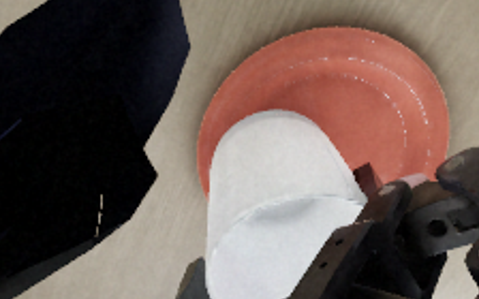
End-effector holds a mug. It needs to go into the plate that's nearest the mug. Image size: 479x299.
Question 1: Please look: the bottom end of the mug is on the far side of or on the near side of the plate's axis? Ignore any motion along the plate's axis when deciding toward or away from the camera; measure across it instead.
near side

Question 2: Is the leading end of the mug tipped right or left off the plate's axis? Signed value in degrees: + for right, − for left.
-1

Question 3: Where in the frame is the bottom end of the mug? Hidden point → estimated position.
(271, 167)

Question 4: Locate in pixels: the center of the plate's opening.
(324, 165)

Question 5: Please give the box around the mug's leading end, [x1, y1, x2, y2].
[211, 109, 330, 216]

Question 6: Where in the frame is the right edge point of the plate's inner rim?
(429, 131)

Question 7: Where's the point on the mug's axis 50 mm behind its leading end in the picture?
(285, 222)

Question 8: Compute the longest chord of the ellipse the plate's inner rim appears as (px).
214 px

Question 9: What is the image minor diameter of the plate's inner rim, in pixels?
180 px

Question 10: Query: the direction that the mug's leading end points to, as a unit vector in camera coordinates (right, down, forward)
[-0.07, -0.59, 0.80]

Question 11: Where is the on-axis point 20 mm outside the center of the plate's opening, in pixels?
(332, 184)

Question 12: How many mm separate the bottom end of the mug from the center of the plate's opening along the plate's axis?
3.6 mm

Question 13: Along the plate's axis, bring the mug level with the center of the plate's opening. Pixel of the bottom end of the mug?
(270, 164)

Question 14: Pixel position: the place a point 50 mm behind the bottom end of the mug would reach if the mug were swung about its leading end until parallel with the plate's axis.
(282, 221)
